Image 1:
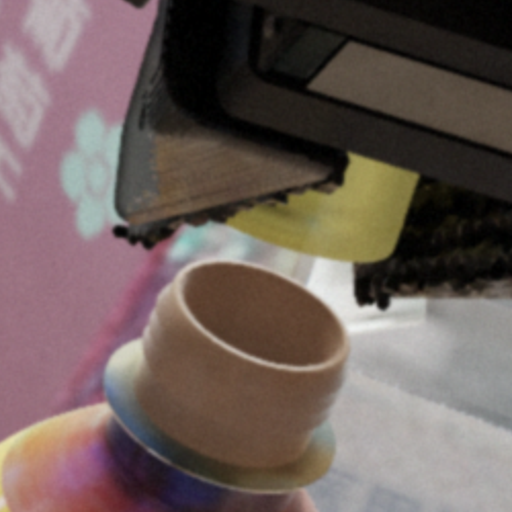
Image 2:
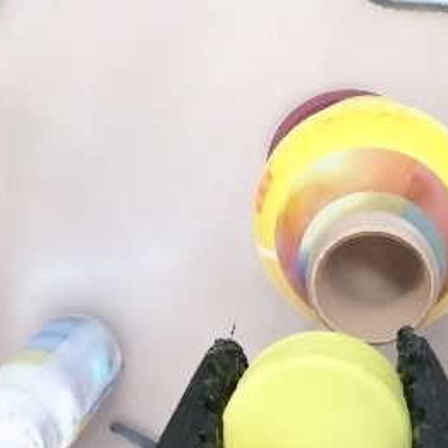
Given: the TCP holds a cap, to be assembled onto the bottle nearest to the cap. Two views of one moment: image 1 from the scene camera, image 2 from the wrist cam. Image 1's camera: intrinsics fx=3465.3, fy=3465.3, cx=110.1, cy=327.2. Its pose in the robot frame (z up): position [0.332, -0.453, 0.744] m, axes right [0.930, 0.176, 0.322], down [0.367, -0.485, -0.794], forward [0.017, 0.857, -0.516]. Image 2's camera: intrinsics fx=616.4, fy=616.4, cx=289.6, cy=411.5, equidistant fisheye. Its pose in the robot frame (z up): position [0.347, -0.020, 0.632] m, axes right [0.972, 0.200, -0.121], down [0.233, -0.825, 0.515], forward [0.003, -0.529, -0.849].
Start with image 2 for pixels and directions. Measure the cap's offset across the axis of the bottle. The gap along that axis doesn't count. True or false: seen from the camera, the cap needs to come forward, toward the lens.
True
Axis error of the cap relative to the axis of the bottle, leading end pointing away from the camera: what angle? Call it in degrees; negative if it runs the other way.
13
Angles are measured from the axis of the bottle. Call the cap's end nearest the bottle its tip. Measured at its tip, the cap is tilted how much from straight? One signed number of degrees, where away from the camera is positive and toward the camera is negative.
+13°
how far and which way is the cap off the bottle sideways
7 mm left
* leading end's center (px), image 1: [276, 209]
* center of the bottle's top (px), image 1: [262, 315]
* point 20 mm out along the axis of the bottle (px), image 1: [315, 191]
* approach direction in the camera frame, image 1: [-0.32, 0.79, 0.52]
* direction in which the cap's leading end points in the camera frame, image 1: [-0.32, 0.89, 0.32]
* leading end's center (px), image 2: [321, 416]
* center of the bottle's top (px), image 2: [372, 288]
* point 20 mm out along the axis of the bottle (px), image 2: [372, 328]
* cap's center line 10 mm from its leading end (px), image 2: [317, 437]
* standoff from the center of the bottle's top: 24 mm
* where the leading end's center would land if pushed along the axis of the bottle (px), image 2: [330, 355]
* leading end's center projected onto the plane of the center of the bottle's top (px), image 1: [210, 364]
